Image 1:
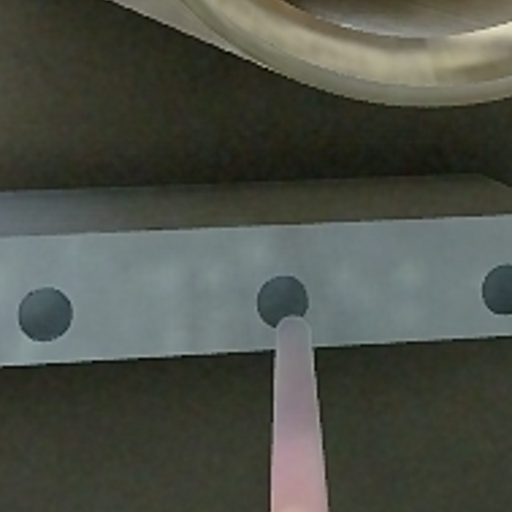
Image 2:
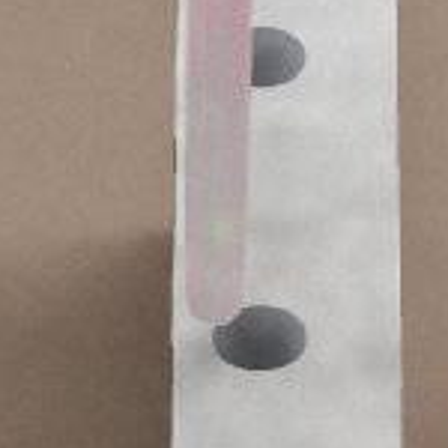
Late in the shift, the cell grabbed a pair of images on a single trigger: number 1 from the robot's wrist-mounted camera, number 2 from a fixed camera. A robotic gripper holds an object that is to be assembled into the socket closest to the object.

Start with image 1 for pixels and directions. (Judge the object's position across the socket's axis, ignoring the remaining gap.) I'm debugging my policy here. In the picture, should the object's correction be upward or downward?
Upward
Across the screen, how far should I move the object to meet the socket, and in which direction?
1 mm to the left
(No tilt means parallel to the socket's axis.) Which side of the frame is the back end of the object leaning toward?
Left
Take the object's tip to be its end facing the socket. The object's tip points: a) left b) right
b
